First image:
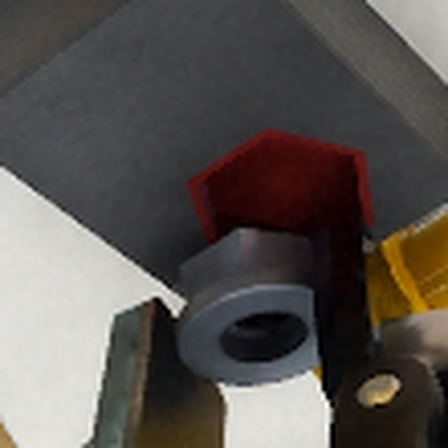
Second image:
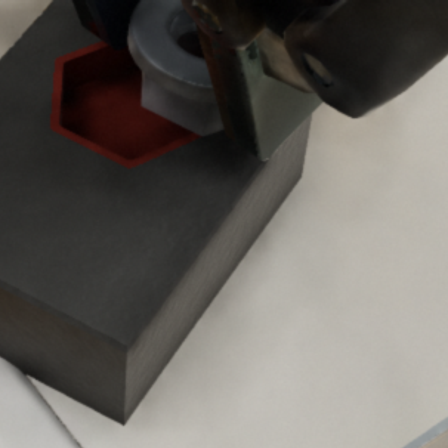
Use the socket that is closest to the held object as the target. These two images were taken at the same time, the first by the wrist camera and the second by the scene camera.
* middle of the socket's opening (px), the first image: x=282, y=202
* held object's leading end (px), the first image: x=249, y=271
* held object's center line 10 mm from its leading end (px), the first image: x=261, y=328
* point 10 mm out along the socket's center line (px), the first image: x=289, y=255
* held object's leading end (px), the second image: x=201, y=89
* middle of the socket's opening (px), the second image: x=132, y=96
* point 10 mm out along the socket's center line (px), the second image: x=134, y=53
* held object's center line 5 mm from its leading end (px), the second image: x=205, y=65
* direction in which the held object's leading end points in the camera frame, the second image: [-0.18, 0.63, 0.76]
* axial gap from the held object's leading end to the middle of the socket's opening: 4.0 mm
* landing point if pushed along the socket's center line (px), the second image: x=200, y=106
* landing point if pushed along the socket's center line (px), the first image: x=247, y=251
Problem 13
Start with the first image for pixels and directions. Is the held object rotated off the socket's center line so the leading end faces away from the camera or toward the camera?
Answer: toward
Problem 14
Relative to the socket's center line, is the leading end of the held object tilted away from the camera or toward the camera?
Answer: toward
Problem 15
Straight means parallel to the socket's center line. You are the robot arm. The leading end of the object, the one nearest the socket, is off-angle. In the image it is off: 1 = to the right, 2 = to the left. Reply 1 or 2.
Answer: 2
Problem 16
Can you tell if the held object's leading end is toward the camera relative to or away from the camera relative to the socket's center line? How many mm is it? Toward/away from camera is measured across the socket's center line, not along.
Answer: away, 8.9 mm
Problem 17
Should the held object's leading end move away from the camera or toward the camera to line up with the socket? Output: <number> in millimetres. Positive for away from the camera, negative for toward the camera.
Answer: -8.9
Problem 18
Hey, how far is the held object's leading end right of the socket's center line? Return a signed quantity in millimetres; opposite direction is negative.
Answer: -5.7
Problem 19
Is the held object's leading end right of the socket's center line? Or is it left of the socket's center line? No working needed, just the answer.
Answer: left
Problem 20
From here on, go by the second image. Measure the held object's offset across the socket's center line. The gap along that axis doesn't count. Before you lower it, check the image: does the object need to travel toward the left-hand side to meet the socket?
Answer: Yes
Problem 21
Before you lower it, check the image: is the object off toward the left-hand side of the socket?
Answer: No
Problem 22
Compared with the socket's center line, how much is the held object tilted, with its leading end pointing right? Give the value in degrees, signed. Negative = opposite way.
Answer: -2.7
